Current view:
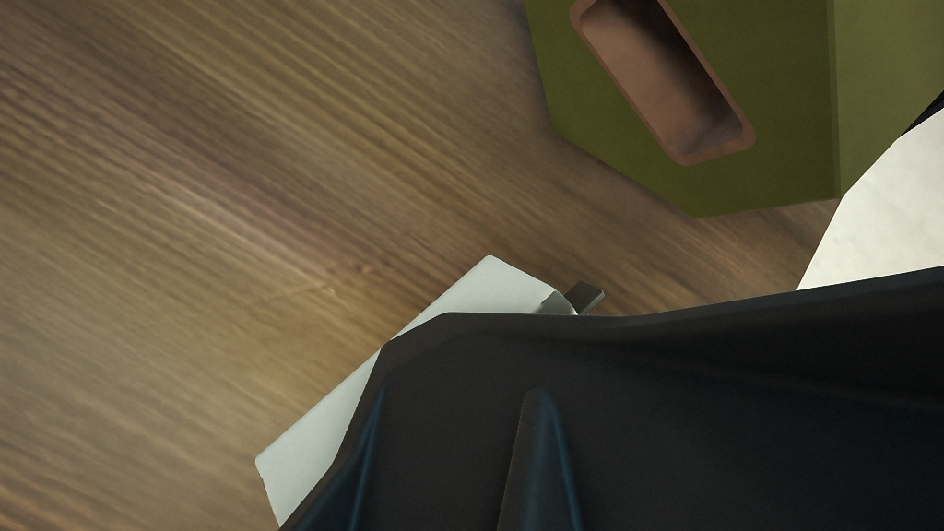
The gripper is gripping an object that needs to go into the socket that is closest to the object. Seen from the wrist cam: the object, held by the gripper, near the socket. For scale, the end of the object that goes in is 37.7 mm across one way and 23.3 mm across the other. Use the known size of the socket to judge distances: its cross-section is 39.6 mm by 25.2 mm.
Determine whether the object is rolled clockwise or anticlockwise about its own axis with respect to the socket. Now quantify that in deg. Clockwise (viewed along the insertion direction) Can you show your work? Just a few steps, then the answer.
Across its leading end, its midline runs from (592, 284) to (623, 340)
Matched to the socket, that would run from (583, 281) to (632, 344)
So it's rolled about 22° clockwise
Final answer: clockwise, 22°

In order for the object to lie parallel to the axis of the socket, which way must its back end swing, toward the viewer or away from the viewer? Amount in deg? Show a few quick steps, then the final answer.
If it were straight, the object would be seen about 71° from end-on
It's seen about 72° from end-on
Its back end leans 72 - 71 = 1° away from the viewer, so its leading end points toward the viewer
Final answer: toward, 1°

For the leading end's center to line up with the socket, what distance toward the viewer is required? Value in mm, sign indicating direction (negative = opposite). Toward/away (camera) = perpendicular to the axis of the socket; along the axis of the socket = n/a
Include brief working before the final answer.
Leading end at (608, 313), socket at (656, 73)
Gap along the axis ≈ 49.4 mm
Pushed straight in, it lands at (788, 136)
Its miss has a component of 49.1 px toward the viewer
Scale that way ≈ 3.46 px/mm
Offset = 49.1 / 3.46 = 14.2 mm
Final answer: -14.2

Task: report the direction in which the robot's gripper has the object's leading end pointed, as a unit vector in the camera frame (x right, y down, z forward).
[0.74, -0.65, 0.20]

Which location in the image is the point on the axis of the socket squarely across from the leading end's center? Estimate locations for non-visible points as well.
(488, 221)

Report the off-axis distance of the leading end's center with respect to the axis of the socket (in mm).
30.3 mm
